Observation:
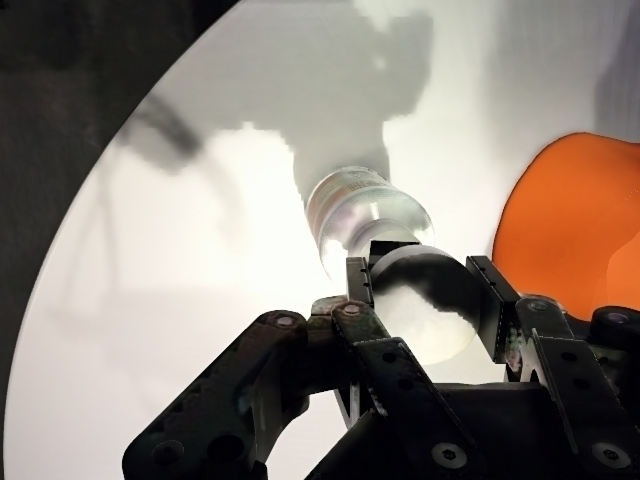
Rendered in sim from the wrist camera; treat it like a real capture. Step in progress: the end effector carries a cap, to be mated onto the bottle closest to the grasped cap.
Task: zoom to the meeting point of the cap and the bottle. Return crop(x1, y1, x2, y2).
crop(290, 220, 480, 410)
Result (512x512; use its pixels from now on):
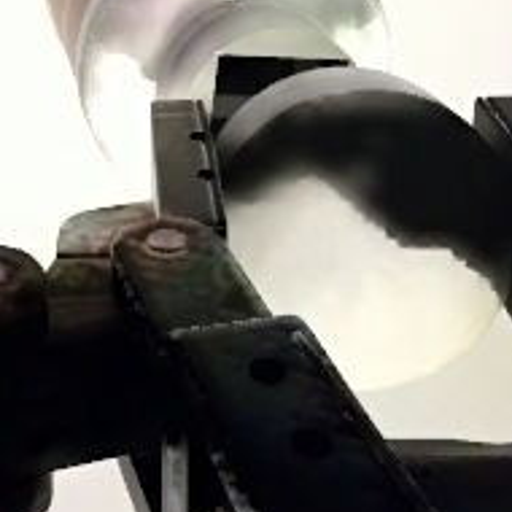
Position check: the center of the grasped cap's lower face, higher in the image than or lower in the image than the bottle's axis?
lower
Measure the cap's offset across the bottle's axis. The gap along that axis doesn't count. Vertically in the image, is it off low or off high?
Low
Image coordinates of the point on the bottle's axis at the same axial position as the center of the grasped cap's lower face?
[334, 199]
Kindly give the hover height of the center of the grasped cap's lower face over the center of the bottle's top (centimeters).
2.90
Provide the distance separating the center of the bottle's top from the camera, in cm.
19.8 cm
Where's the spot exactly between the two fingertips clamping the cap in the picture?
[332, 162]
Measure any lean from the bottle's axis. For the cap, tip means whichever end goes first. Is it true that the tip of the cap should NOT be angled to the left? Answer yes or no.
no
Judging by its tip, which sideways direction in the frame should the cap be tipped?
Left
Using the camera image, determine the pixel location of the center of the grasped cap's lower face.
[340, 208]
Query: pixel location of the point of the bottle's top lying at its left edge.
[178, 126]
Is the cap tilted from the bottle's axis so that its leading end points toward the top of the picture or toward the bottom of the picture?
down
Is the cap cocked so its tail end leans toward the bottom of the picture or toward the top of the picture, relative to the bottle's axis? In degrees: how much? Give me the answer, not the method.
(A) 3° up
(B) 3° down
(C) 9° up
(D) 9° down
C
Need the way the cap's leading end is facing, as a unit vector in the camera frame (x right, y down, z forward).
[0.02, -0.16, 0.99]
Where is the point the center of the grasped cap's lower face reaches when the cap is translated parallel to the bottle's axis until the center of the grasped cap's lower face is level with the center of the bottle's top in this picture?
[281, 130]
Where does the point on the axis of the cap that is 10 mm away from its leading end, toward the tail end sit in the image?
[355, 230]
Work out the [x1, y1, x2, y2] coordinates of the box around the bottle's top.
[179, 28, 370, 211]
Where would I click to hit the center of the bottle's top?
[275, 122]
